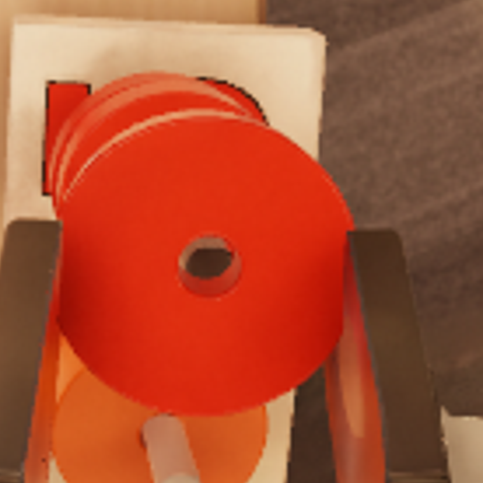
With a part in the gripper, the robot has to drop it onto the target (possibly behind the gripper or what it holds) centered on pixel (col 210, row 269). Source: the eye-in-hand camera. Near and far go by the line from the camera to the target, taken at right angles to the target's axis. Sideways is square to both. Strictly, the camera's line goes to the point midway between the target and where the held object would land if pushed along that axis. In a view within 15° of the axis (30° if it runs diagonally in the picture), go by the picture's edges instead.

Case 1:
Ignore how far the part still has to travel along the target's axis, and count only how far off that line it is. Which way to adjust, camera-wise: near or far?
Far.

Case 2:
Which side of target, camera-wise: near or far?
Near.

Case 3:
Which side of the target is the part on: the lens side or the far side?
the lens side

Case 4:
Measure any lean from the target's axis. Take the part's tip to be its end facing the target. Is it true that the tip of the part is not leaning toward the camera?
Yes

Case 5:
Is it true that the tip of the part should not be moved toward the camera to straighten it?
No
